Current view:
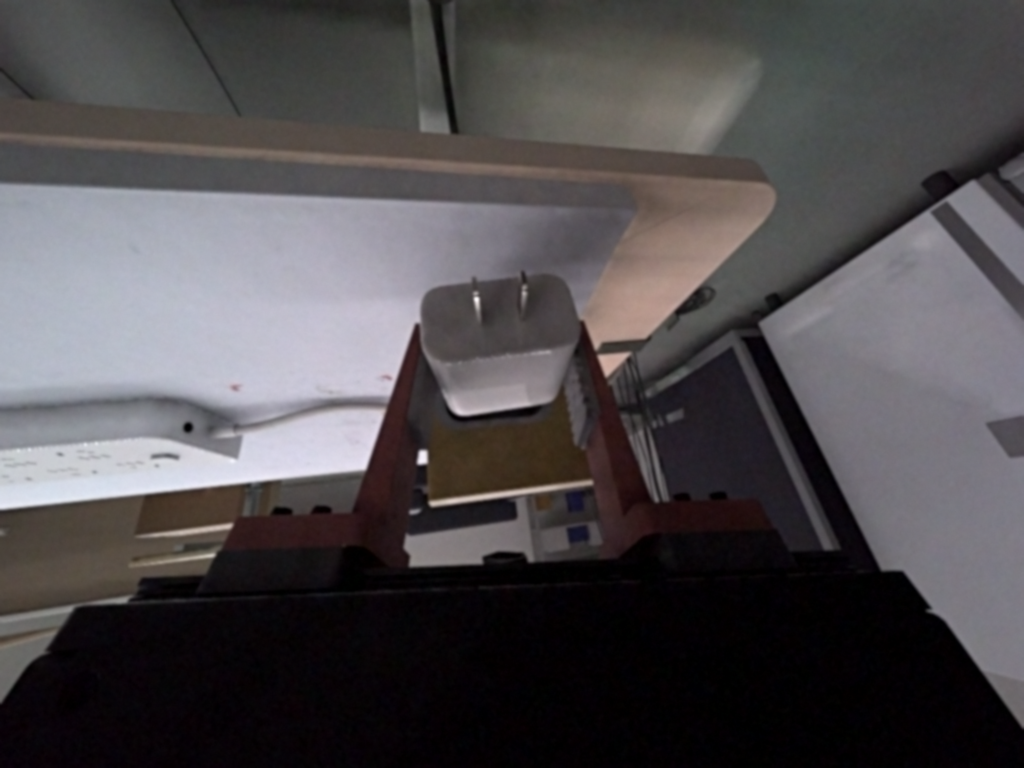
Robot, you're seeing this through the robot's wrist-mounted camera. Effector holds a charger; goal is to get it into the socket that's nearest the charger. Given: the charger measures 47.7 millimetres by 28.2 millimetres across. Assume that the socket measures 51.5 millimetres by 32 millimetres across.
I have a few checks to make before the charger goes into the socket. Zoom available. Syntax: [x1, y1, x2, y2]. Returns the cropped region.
[380, 230, 640, 490]
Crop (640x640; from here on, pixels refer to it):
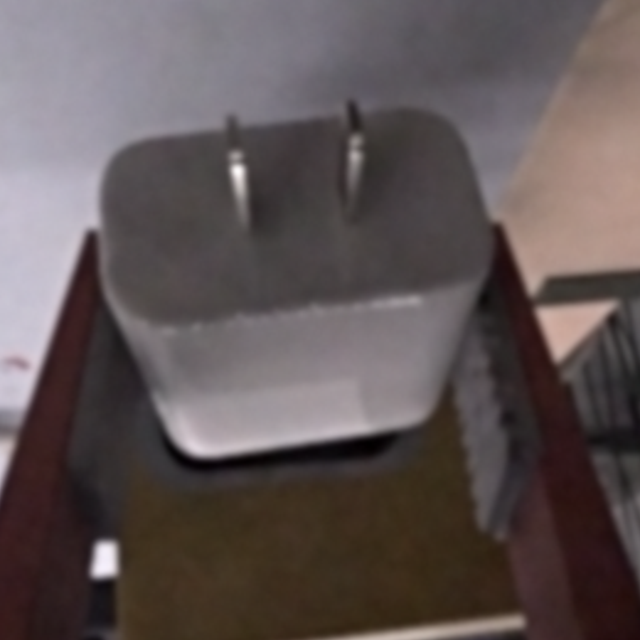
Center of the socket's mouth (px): (280, 394)
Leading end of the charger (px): (298, 372)
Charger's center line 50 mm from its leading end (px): (293, 199)
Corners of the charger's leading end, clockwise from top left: (160, 323), (411, 289), (443, 423), (173, 464)
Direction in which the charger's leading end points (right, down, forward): [-0.02, 0.41, 0.91]
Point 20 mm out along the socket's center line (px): (294, 355)
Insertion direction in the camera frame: [-0.18, 0.40, 0.90]
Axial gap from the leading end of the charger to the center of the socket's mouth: 30.7 mm
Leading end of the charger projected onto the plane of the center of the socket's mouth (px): (276, 430)
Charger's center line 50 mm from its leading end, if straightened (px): (361, 205)

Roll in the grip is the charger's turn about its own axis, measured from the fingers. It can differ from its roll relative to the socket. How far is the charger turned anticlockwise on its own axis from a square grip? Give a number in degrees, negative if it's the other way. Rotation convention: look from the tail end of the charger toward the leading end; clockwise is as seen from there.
+8

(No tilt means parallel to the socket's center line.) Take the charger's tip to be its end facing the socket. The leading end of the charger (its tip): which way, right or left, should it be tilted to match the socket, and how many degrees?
Left, 9°

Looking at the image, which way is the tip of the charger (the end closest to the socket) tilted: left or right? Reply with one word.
right

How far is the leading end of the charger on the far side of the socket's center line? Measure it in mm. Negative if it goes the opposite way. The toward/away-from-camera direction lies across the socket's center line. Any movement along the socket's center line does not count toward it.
-8.1

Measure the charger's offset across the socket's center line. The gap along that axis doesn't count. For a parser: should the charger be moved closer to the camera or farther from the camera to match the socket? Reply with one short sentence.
It should be moved farther from the camera.
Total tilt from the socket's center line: 10°
